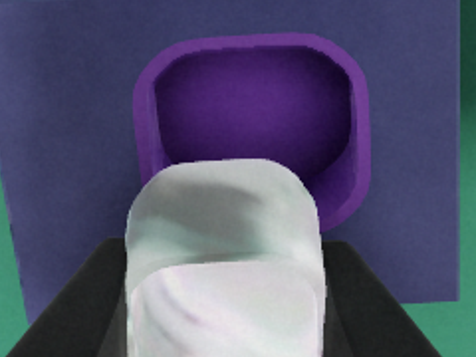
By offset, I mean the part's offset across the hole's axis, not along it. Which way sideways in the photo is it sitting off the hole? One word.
left
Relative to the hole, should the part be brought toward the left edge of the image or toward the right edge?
It should be brought toward the right edge.
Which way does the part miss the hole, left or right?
left
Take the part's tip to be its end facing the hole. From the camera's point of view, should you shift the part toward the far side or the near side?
The near side
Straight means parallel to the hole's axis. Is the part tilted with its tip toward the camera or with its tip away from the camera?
It's tilted 7° with its tip toward the camera.
